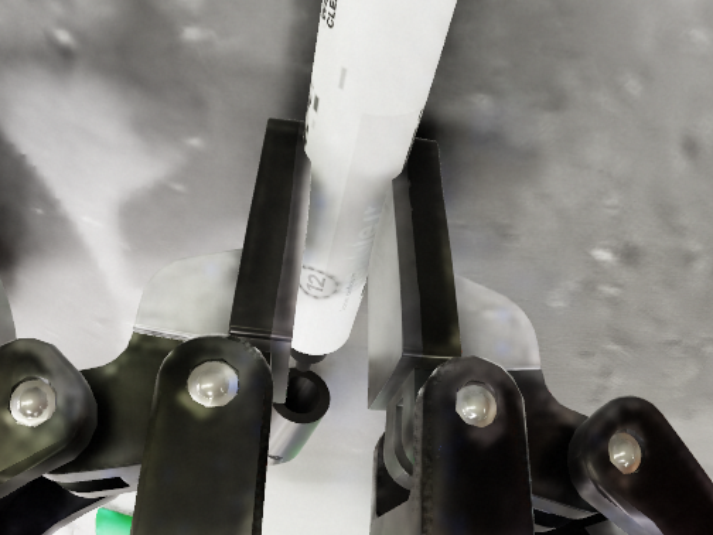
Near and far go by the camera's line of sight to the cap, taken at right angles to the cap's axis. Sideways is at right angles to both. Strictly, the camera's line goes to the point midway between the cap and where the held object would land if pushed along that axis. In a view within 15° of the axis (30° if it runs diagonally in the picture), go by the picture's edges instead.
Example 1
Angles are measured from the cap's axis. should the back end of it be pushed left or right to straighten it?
right
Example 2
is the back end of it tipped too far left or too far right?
left
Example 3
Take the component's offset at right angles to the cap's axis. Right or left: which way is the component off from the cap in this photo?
It's off to the left.
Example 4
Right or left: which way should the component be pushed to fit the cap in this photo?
It should be pushed to the right.
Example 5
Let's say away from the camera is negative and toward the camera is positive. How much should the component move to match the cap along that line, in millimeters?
+1.1 mm
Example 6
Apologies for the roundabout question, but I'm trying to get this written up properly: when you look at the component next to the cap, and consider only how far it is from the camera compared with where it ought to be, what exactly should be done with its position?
Move it closer to the camera
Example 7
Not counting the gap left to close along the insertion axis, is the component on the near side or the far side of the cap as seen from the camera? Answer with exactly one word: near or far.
far
